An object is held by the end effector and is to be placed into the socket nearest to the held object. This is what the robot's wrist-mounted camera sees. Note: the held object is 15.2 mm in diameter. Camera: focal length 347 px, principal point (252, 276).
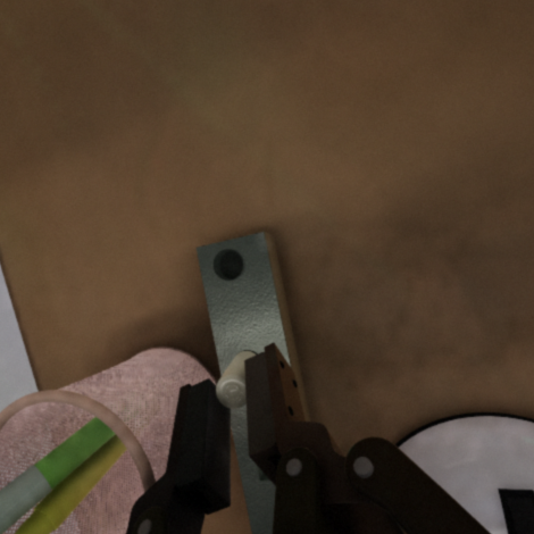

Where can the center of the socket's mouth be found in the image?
(248, 365)
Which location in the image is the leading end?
(246, 364)
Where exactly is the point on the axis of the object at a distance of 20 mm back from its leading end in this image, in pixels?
(240, 377)
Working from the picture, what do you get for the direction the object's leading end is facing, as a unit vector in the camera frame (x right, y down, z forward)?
[0.14, -0.04, 0.99]
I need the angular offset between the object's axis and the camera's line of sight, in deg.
19
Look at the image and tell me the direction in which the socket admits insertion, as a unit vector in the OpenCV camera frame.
[0.22, -0.02, 0.97]
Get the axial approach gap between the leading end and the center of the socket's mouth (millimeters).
8.8
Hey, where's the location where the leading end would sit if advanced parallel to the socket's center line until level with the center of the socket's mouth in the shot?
(250, 360)
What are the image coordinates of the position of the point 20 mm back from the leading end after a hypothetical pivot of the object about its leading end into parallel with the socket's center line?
(236, 376)
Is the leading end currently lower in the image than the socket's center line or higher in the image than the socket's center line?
Higher
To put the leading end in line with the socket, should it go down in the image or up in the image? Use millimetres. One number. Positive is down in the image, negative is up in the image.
3.0
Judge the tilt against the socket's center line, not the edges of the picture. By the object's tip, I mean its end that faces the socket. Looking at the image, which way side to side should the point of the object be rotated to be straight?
Right
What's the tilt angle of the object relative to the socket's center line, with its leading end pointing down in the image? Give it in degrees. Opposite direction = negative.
-1
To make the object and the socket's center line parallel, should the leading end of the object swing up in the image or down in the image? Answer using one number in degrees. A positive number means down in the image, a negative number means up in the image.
1
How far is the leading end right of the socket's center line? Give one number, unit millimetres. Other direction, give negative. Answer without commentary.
1.4
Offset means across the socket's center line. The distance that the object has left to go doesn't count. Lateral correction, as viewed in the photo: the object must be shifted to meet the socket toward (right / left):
Left
